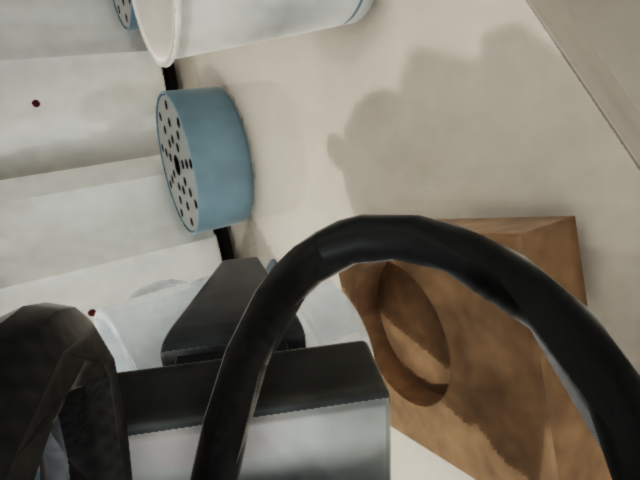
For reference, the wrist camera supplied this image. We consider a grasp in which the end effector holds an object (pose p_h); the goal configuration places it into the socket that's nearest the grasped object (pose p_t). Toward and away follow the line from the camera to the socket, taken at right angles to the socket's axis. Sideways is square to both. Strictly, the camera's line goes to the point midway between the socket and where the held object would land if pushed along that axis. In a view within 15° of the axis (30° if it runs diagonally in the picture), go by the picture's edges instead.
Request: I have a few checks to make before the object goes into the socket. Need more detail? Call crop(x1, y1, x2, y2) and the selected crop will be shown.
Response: crop(260, 110, 560, 410)
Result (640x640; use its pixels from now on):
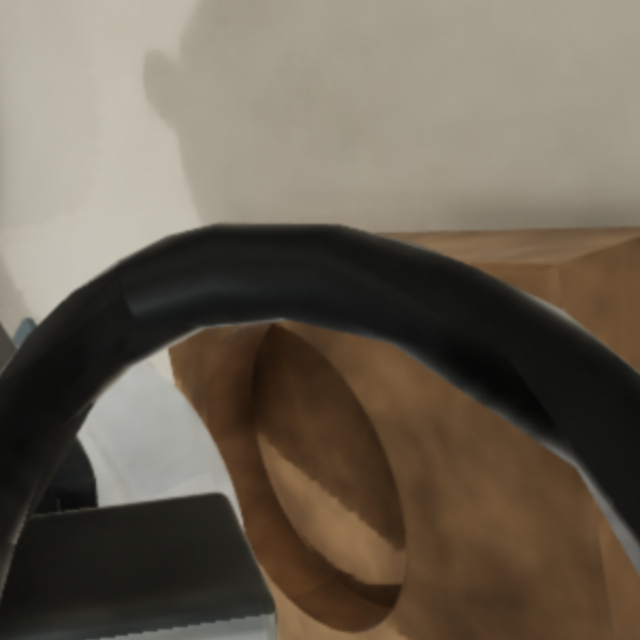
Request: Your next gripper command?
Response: Swing the object's rear end 4° up in the image and 6° away from the camera, pivoting on its leading end. Shift the object 0.75 cm down in the image and 0.80 cm away from the camera. Then slide it straight in.
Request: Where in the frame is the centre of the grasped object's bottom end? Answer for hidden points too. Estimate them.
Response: (149, 487)
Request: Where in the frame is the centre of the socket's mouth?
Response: (293, 476)
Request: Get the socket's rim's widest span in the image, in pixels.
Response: 330
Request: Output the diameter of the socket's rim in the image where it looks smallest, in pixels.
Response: 165
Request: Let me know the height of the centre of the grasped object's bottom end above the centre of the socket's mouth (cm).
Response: 3.28
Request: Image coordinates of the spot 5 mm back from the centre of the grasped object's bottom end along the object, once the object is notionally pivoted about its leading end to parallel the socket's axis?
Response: (124, 496)
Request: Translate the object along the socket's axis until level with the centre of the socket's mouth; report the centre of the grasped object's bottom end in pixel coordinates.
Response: (298, 431)
